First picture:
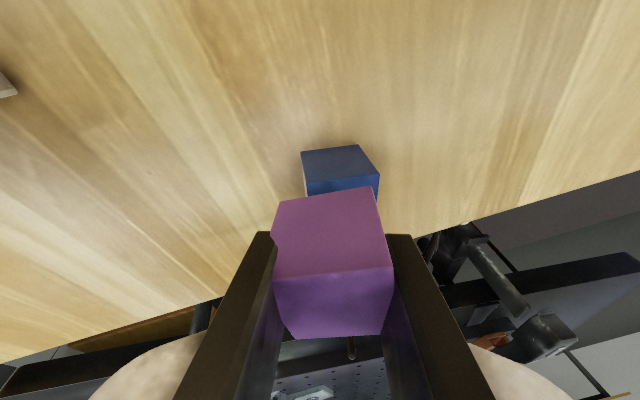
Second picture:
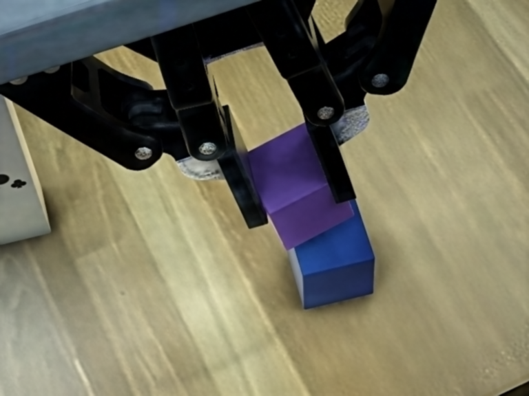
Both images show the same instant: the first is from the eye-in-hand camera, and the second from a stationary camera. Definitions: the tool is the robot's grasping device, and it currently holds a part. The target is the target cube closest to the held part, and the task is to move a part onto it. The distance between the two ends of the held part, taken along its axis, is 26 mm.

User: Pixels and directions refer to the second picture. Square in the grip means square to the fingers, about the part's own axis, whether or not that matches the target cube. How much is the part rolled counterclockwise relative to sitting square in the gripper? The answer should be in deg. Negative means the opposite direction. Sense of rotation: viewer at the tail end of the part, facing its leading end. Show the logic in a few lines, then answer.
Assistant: Across its leading end, its midline runs from [271, 223] to [338, 188]
Square in the fingers, that would run from [268, 216] to [341, 194]
So it's rolled about 13° counterclockwise
So: 13

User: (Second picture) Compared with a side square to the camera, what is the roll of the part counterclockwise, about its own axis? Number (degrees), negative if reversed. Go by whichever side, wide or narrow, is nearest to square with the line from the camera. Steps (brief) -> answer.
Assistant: Across its leading end, its midline runs from [271, 223] to [338, 188]
Square to the camera, that would run from [270, 220] to [340, 190]
So it's rolled about 5° counterclockwise
So: 5

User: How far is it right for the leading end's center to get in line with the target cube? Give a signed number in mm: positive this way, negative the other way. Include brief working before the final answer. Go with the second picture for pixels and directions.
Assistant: Leading end at [305, 205], target cube at [329, 235]
Gap along the axis ≈ 14.0 mm
Pushed straight on, it lands at [305, 227]
Its miss has a component of 23.2 px left
Scale that way ≈ 2.91 px/mm
Offset = 23.2 / 2.91 = 8.0 mm
So: 8.0

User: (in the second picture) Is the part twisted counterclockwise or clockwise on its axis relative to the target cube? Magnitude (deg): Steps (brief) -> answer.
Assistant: Across its leading end, its midline runs from [271, 223] to [338, 188]
Matched to the target cube, that would run from [269, 217] to [341, 193]
So it's rolled about 10° counterclockwise
So: counterclockwise, 10 degrees

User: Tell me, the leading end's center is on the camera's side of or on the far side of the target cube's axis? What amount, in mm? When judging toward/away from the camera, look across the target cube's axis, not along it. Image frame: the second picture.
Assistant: far side, 3.7 mm

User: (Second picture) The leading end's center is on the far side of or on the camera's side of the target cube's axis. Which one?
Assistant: far side

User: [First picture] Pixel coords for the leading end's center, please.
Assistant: [333, 226]

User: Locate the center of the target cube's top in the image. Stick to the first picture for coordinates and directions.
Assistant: [343, 207]

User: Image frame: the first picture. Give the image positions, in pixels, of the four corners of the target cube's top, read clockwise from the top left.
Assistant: [305, 183], [381, 173], [374, 227], [312, 237]

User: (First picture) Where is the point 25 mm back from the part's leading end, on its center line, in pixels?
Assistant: [333, 309]

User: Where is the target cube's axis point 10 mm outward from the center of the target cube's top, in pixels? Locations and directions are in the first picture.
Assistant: [351, 226]

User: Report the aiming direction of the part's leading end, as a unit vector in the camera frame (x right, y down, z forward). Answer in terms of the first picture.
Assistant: [0.04, -0.60, 0.80]

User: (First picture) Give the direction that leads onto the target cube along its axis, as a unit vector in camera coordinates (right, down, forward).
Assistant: [-0.16, -0.60, 0.78]

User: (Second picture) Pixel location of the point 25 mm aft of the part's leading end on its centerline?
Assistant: [288, 167]

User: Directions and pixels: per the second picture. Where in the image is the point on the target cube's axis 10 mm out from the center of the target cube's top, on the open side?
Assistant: [329, 220]

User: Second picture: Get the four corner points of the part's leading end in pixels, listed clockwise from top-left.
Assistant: [256, 195], [322, 160], [355, 216], [286, 251]

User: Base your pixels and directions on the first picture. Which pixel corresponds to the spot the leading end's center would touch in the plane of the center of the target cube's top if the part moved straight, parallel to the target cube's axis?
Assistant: [324, 198]

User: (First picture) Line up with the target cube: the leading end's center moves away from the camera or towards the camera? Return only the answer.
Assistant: away

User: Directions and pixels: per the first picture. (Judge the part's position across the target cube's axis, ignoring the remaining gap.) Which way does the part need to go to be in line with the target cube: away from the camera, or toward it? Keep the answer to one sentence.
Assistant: It needs to go away from the camera.

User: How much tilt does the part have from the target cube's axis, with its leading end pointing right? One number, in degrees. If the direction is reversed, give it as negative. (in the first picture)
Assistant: 11

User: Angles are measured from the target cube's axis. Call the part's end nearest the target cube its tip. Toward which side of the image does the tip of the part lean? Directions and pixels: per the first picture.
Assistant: Right
